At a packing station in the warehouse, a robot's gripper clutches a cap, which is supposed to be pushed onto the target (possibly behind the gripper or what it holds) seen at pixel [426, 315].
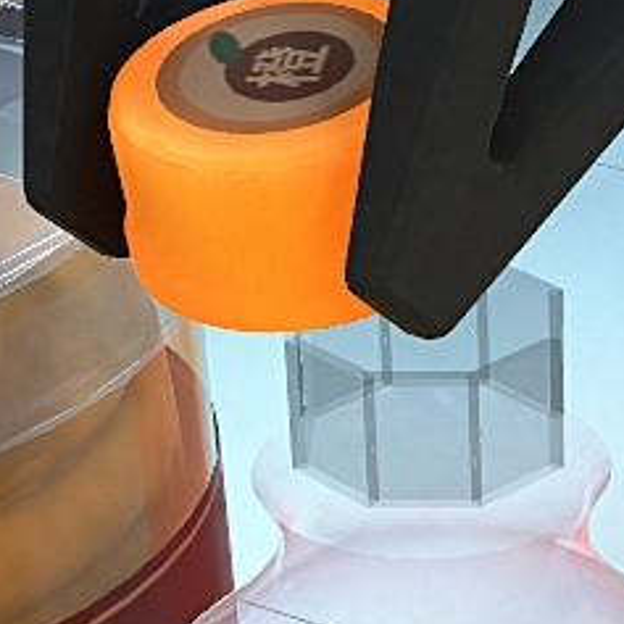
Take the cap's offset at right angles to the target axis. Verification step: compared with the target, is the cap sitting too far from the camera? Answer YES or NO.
YES
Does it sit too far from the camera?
Yes.
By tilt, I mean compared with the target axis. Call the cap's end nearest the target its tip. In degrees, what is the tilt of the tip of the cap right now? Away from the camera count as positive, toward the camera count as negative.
+8.3°
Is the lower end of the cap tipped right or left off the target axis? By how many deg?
6.6 deg right
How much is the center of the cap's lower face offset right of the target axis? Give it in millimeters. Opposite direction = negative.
-9.9
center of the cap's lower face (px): (309, 227)
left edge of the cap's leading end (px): (132, 251)
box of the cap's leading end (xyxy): [133, 129, 486, 332]
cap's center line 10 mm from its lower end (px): (290, 130)
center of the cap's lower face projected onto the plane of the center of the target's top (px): (313, 302)
